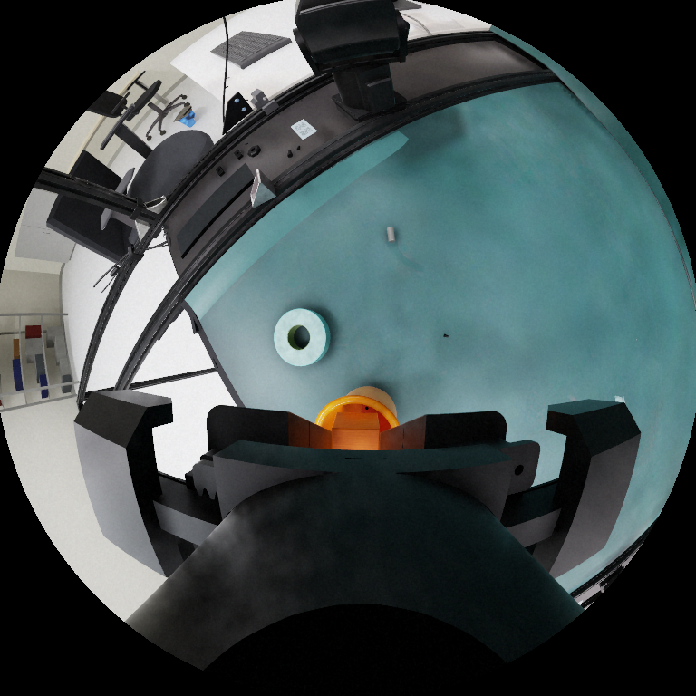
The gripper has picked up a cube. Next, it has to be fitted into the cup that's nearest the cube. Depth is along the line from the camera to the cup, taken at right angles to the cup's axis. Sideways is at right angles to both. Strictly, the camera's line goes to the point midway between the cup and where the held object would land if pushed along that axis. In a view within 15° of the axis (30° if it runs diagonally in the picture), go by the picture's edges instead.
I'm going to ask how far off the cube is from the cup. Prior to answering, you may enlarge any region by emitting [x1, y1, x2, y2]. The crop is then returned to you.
[280, 320, 440, 480]
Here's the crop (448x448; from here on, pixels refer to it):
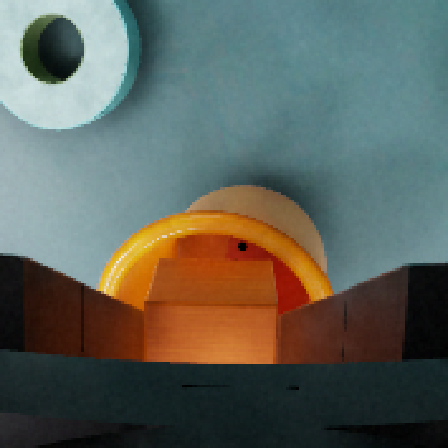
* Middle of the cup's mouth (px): (211, 334)
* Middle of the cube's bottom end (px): (213, 309)
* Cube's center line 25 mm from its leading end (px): (210, 361)
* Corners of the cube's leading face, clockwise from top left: (157, 256), (272, 258), (267, 357), (158, 355)
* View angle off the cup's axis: 27.2°
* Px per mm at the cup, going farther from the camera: 3.7
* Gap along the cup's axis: 2 mm
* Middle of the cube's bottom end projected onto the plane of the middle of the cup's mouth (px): (215, 305)
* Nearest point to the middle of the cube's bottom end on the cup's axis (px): (209, 339)
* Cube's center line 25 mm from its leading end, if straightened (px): (189, 357)
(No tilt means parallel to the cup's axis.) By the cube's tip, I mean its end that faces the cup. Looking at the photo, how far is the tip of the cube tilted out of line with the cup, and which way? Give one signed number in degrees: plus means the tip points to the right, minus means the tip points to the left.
-9.5°
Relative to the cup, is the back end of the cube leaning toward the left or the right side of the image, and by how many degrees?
Toward the right side, 9.5 degrees
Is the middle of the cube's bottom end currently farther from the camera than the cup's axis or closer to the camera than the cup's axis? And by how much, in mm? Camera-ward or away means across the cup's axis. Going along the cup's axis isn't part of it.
Closer, 7 mm
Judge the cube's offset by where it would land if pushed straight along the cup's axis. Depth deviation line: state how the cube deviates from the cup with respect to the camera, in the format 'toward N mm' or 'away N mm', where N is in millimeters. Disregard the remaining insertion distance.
toward 7 mm
